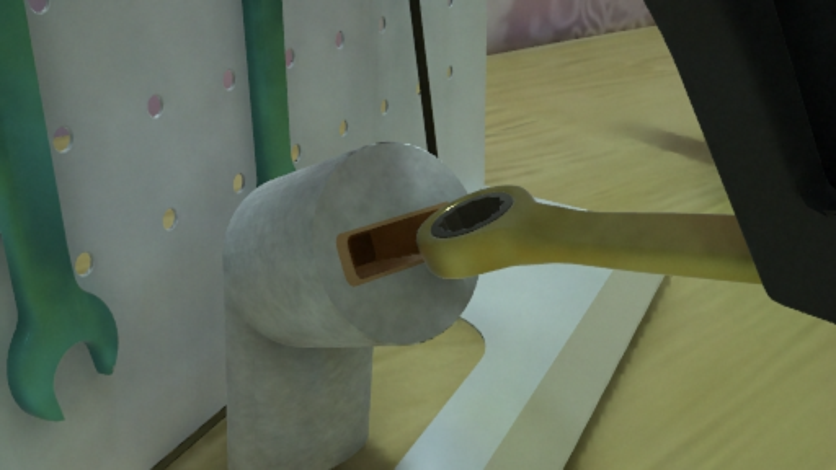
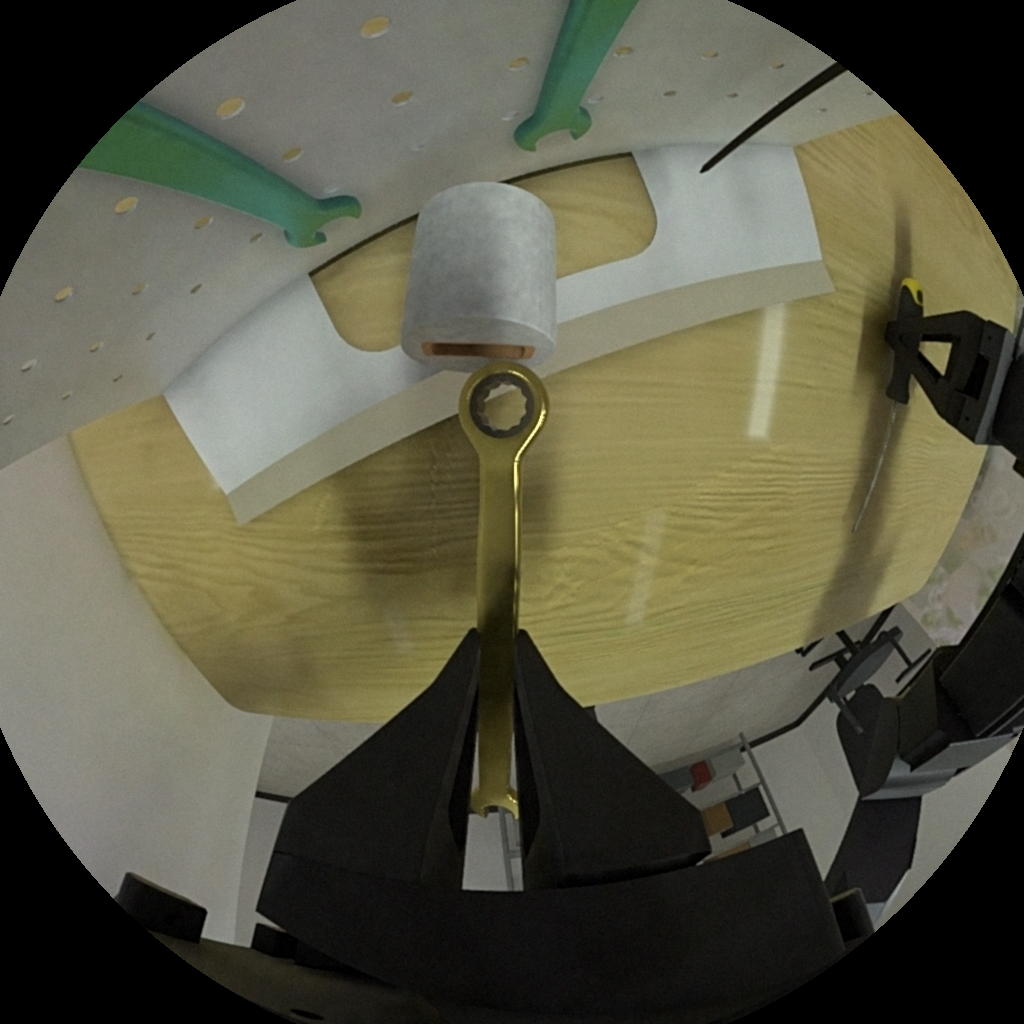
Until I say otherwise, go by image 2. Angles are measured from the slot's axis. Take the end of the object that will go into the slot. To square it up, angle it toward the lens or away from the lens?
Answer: Away from the lens

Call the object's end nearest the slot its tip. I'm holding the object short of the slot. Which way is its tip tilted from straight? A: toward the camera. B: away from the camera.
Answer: A

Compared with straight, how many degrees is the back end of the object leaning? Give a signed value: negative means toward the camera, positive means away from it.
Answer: +9.2°

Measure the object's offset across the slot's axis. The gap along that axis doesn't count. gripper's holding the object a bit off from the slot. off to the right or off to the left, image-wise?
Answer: to the right

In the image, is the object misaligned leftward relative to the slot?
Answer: No
